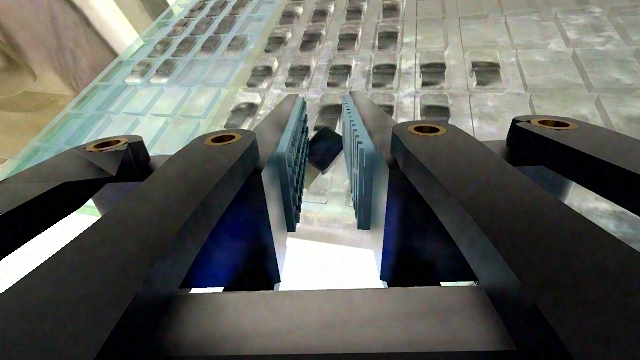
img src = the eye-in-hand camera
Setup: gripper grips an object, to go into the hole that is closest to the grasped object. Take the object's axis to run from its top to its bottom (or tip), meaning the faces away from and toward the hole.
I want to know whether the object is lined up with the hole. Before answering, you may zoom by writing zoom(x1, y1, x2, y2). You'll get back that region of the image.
zoom(260, 90, 380, 210)
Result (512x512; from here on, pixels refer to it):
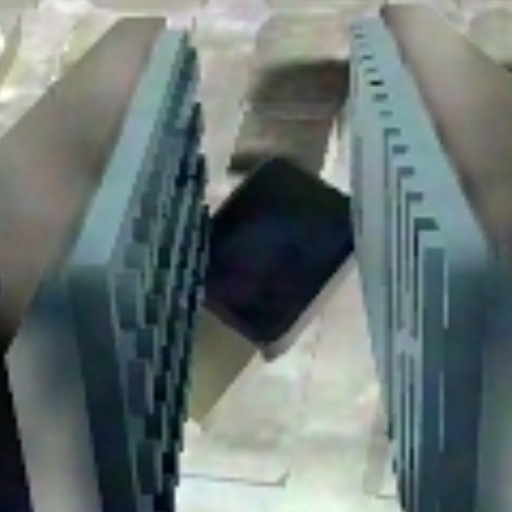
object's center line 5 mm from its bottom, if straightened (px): (237, 276)
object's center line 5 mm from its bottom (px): (241, 286)
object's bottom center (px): (245, 305)
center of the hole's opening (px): (231, 339)
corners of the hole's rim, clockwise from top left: (184, 218), (341, 226), (287, 483), (109, 463)
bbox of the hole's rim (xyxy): [109, 218, 341, 483]
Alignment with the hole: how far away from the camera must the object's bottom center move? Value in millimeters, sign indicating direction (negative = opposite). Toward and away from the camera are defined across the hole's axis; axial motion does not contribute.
0.6
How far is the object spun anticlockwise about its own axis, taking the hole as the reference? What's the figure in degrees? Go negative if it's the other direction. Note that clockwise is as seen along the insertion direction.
-27.7
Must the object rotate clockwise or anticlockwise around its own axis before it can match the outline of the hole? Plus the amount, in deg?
anticlockwise, 27.7°
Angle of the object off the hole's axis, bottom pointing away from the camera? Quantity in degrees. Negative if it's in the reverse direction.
15.2
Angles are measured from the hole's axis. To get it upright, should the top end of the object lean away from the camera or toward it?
away
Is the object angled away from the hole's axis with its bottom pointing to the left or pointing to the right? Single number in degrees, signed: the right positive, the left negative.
-2.2
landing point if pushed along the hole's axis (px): (254, 337)
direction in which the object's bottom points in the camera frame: [0.06, 0.32, 0.95]
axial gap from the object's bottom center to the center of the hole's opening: 6.0 mm
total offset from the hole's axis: 2.6 mm
